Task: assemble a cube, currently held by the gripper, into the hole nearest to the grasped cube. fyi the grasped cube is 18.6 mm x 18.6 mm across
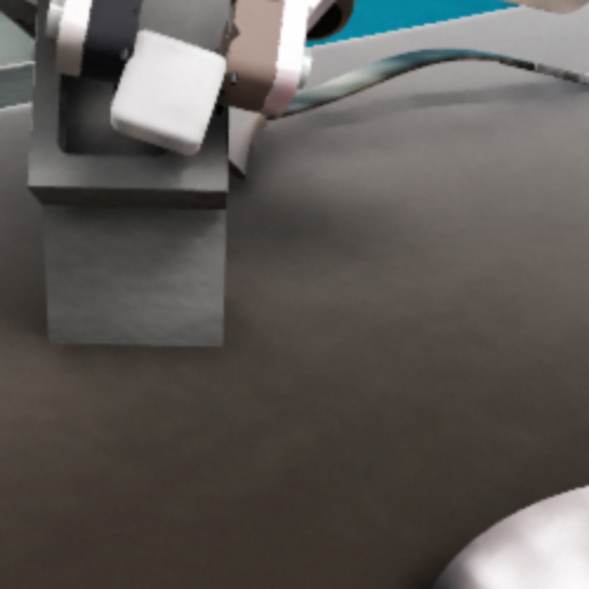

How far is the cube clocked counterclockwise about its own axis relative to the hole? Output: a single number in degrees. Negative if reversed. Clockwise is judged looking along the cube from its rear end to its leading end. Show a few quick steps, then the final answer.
Across its leading end, its midline runs from (125, 89) to (207, 117)
Matched to the hole, that would run from (123, 101) to (209, 105)
So it's rolled about 17° clockwise
=> -17
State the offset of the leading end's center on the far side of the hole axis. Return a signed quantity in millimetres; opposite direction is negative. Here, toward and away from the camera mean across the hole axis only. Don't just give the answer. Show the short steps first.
Leading end at (166, 103), hole at (115, 101)
Gap along the axis ≈ 3.8 mm
Pushed straight in, it lands at (167, 108)
Its miss has a component of 18.8 px to the near side
Scale that way ≈ 4.56 px/mm
Offset = 18.8 / 4.56 = 4.1 mm
=> -4.1
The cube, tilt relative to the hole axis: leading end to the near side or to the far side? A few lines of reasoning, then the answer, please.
If it were straight, the cube would be seen about 17° from end-on
It's seen about 10° from end-on
Its rear end leans 17 - 10 = 7° to the near side, so its leading end points to the far side
=> Far side
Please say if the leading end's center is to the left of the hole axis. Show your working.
Leading end at (166, 103), hole at (115, 101)
Gap along the axis ≈ 3.8 mm
Pushed straight in, it lands at (167, 108)
Its miss has a component of 49.2 px right
Scale that way ≈ 4.73 px/mm
Offset = 49.2 / 4.73 = 10.4 mm
=> No
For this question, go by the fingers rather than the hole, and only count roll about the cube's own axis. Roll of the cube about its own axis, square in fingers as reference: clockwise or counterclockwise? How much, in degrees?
Clockwise, 9°
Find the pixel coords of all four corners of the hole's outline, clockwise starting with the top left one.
(61, 46), (172, 49), (169, 156), (56, 154)
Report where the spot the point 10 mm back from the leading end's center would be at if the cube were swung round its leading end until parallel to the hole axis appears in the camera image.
(164, 88)
